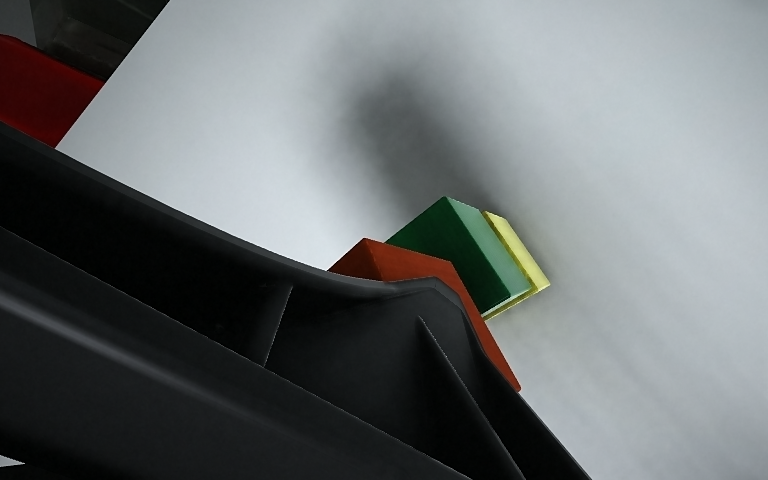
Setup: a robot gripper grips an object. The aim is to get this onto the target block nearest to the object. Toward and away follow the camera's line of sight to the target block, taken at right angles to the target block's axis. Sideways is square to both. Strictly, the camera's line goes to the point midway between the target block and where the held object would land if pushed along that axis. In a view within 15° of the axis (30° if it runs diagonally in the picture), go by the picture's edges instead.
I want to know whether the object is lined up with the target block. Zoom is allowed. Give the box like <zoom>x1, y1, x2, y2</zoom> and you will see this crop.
<zoom>240, 20, 700, 480</zoom>
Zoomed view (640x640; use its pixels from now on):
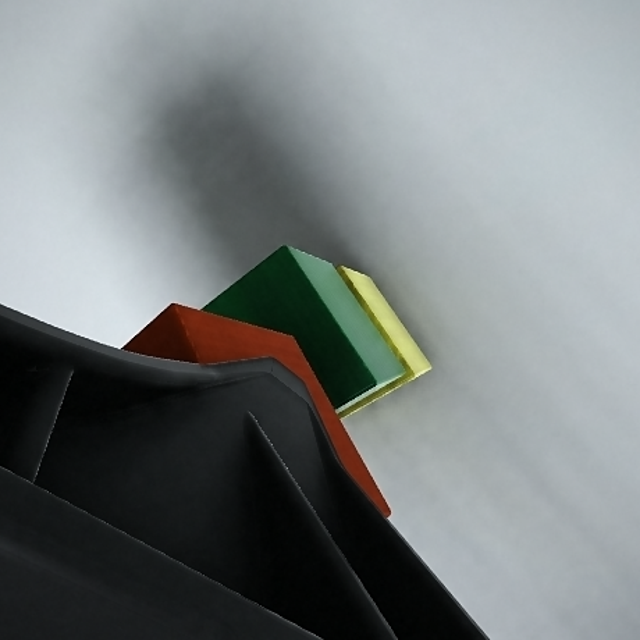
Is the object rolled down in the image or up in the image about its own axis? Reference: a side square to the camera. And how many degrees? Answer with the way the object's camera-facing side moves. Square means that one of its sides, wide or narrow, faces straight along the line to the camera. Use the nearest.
Up, 22 degrees
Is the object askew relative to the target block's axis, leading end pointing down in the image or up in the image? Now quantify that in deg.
Down, 11 degrees
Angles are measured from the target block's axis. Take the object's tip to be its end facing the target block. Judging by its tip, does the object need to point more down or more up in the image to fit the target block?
up
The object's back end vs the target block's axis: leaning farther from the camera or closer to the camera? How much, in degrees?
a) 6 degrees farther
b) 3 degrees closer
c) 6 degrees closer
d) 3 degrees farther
a
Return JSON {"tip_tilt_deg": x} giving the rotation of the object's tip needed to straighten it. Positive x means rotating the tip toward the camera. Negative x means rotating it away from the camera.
{"tip_tilt_deg": -6}
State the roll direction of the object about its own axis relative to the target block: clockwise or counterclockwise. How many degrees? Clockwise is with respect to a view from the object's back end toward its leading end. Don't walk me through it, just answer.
Counterclockwise, 1 degree
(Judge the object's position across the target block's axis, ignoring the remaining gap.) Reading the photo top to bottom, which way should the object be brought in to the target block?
Toward the top
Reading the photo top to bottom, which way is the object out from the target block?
Toward the bottom
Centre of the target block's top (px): (262, 355)
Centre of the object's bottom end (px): (265, 462)
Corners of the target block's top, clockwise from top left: (169, 331), (284, 241), (379, 384), (241, 466)
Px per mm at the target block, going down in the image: 3.2
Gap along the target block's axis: 0.0179 m
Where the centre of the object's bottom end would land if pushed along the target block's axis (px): (289, 449)
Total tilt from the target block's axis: 12 degrees
